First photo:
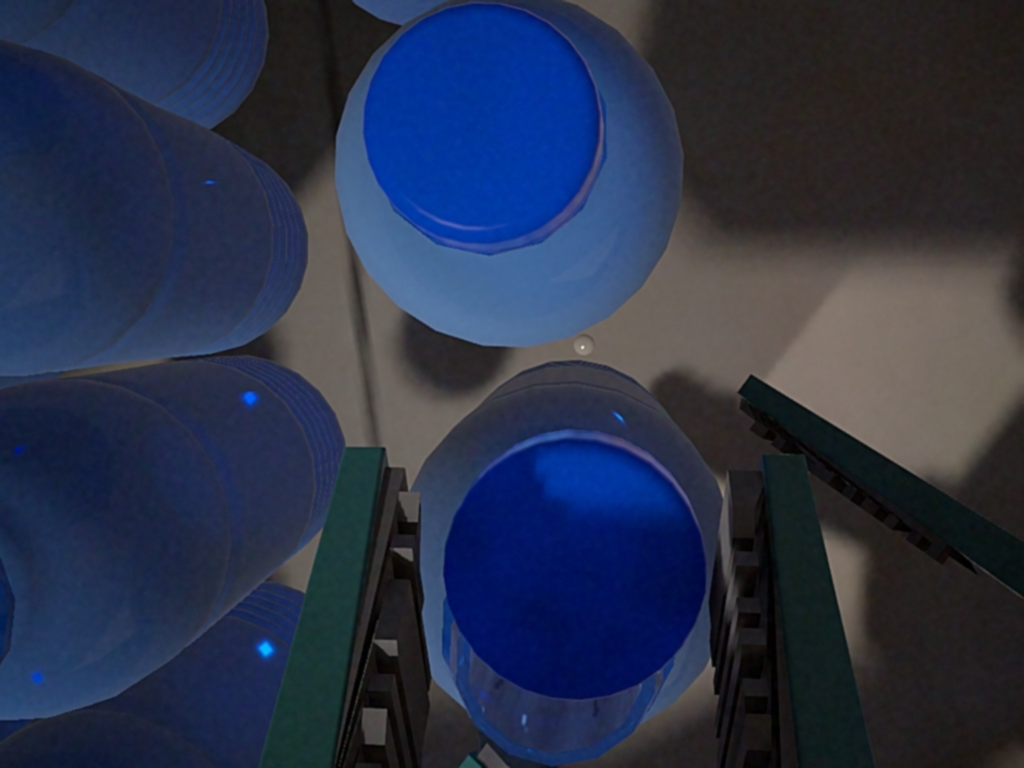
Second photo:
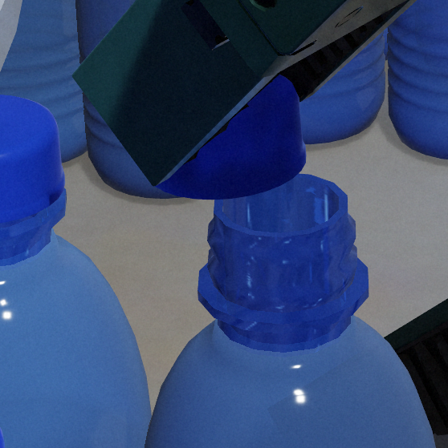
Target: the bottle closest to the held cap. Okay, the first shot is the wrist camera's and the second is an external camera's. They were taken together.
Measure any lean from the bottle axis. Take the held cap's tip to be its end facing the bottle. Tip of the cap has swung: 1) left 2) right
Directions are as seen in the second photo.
2
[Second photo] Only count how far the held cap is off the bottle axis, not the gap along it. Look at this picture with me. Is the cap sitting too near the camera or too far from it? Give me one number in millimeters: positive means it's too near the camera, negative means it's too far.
-11 mm
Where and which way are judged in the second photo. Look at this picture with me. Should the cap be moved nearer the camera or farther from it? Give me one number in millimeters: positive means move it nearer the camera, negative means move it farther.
+11 mm
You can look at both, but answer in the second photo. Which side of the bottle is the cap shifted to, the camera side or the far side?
The far side, 11 mm.
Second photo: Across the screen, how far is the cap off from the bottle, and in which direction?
9 mm to the left
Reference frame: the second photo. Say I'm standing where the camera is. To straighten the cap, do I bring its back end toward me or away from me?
Toward
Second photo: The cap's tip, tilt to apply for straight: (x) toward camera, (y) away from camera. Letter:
y
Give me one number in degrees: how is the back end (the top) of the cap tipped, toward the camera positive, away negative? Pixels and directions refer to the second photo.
-2°
